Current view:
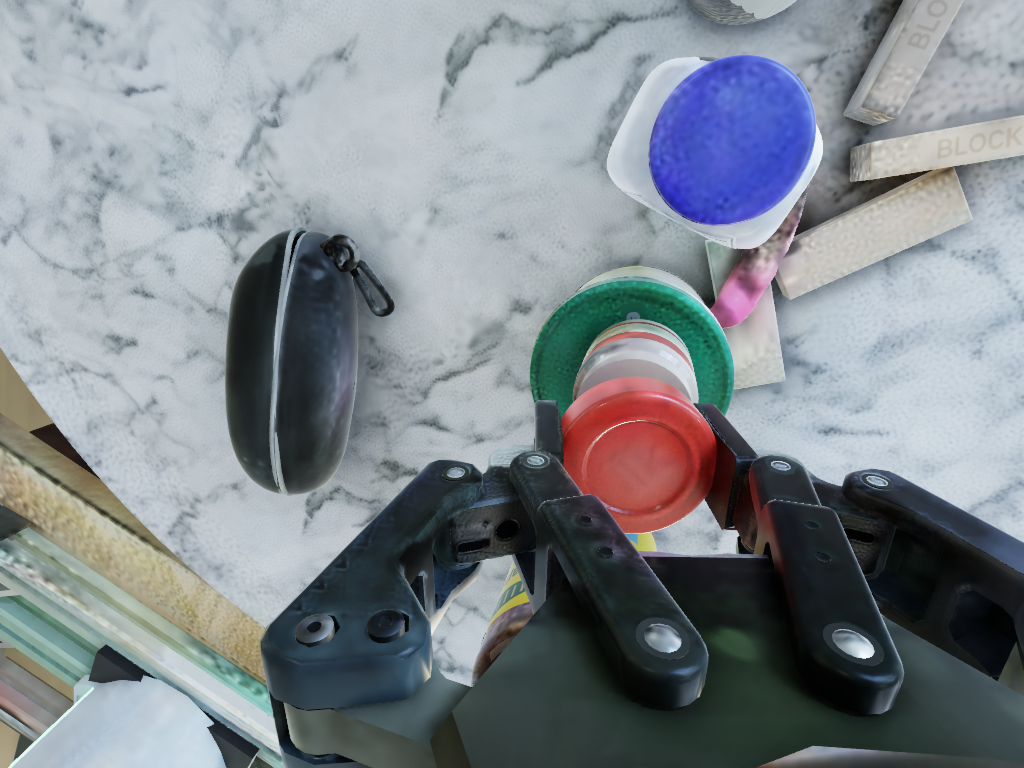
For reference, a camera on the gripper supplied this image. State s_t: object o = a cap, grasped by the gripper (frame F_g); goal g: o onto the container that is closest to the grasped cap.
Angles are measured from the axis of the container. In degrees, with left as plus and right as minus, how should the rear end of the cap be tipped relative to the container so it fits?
+12°

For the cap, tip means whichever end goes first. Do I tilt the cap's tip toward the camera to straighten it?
No.

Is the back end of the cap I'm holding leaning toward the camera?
No.
